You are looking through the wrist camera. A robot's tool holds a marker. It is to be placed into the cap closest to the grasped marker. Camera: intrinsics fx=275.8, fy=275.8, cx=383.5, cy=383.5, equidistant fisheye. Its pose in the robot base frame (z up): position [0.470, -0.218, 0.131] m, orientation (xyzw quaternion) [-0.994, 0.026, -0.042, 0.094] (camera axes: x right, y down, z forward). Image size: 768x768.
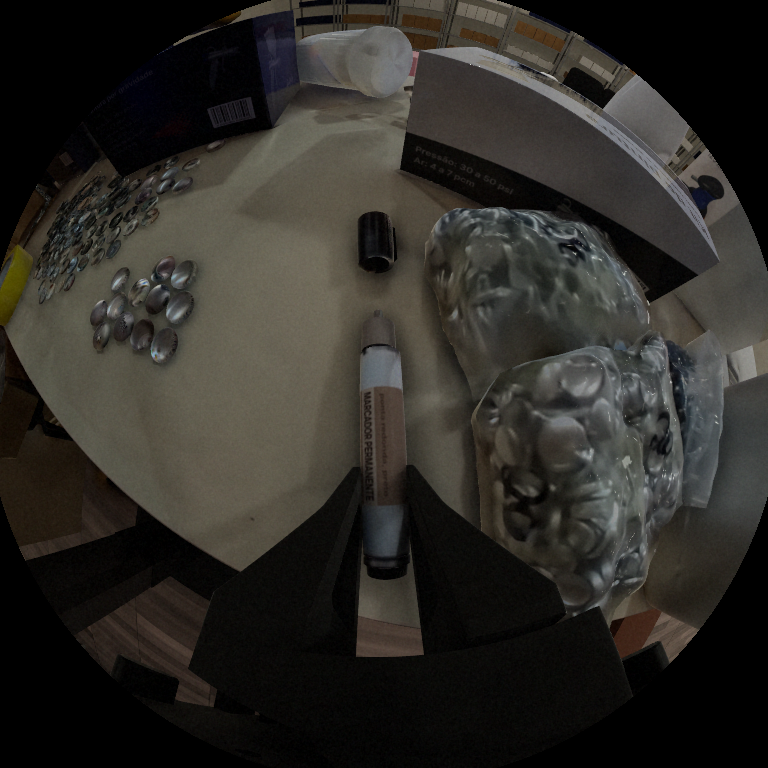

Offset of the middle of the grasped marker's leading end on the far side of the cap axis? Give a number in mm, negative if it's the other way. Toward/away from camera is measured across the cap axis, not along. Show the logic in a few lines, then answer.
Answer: Leading end at (377, 310), cap at (376, 264)
Gap along the axis ≈ 26.2 mm
Pushed straight in, it lands at (376, 267)
Its miss has a component of 2.8 px away from the camera
Scale that way ≈ 1.04 px/mm
Offset = 2.8 / 1.04 = 2.7 mm
=> 2.7

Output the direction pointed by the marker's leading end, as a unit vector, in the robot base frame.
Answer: [0.04, 0.98, -0.17]

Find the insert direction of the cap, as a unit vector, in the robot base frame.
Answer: [0.02, 1.00, 0.01]

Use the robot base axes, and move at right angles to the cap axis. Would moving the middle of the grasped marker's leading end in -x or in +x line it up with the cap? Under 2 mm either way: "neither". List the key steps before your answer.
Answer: Move right ≈ -0.2 mm, along [1.00, -0.02, 0.07]
Move away from the camera ≈ -2.7 mm, along [0.07, 0.01, -1.00]
x: -0.2 × 1.0 + -2.7 × 0.07 = -0.4 mm
=> neither

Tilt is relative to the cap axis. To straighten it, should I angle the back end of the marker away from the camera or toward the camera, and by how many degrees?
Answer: Away from the camera, 10 degrees

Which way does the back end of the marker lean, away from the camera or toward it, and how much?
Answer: Toward the camera, 10 degrees.

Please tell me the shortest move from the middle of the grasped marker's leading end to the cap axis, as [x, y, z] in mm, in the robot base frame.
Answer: [-0.4, 0.0, 2.7]
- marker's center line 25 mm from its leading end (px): (379, 354)
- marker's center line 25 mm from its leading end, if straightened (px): (379, 358)
